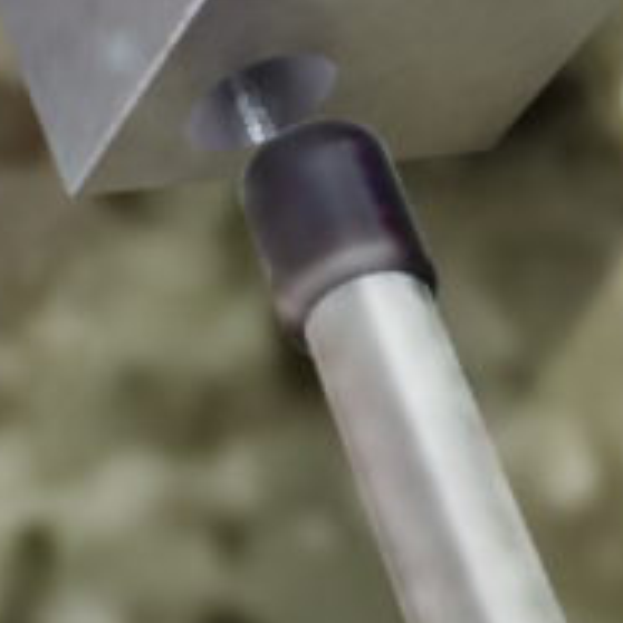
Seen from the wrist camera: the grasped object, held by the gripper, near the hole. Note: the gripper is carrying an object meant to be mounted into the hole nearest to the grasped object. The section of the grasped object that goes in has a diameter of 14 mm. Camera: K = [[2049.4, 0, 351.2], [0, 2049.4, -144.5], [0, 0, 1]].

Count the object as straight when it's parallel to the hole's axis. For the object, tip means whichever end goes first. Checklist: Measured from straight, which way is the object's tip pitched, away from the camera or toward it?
The tip is pitched 14° away from the camera.
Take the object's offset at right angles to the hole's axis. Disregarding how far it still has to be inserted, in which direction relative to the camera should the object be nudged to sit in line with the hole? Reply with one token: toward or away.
toward
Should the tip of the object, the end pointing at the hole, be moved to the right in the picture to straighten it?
No
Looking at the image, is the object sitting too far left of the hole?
No
